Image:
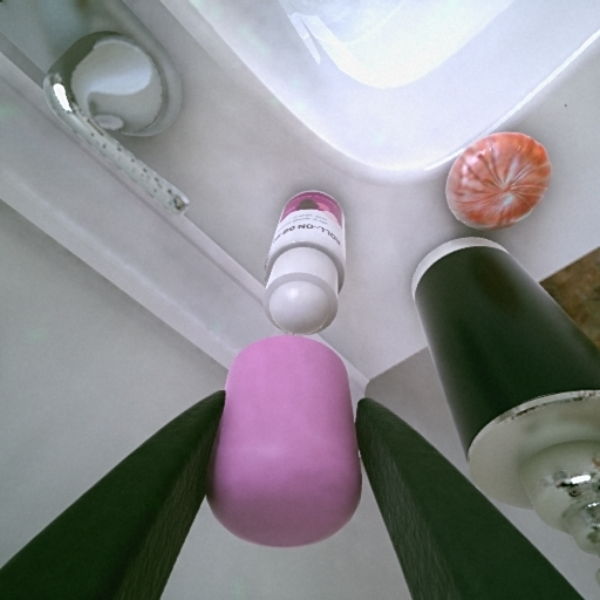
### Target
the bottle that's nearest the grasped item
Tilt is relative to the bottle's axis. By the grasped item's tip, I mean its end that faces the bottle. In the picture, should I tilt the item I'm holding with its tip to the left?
No

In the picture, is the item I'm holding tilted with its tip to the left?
Yes

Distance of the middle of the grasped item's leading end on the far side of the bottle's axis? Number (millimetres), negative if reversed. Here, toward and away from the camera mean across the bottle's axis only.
0
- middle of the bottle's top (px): [297, 322]
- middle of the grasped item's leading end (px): [288, 382]
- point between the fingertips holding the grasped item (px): [286, 424]
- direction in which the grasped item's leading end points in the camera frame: [0.00, -0.53, 0.85]

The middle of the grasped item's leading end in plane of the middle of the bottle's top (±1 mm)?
no
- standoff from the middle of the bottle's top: 31 mm
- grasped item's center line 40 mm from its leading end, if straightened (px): [267, 516]
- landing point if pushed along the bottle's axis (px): [297, 323]
